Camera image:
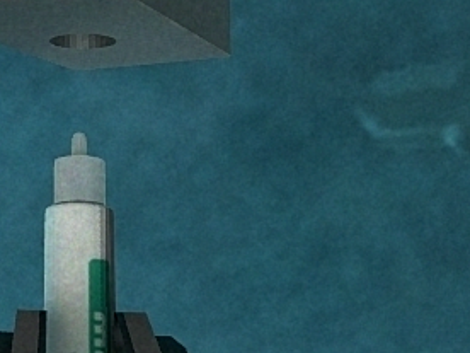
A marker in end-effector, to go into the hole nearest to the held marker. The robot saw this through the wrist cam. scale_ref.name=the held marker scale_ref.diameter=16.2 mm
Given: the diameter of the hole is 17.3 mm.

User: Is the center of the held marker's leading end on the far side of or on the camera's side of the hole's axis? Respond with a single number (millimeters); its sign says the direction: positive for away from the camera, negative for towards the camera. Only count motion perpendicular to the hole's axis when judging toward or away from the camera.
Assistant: -4.7
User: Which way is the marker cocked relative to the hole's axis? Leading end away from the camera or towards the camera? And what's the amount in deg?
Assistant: 12° away
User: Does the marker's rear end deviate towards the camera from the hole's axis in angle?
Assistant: yes
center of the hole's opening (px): (82, 41)
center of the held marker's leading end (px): (79, 132)
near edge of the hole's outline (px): (83, 33)
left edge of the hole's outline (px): (49, 41)
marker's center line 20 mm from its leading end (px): (79, 213)
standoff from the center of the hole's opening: 24.1 mm
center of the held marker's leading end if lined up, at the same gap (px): (81, 134)
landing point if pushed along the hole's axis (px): (80, 37)
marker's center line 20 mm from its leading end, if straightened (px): (78, 214)
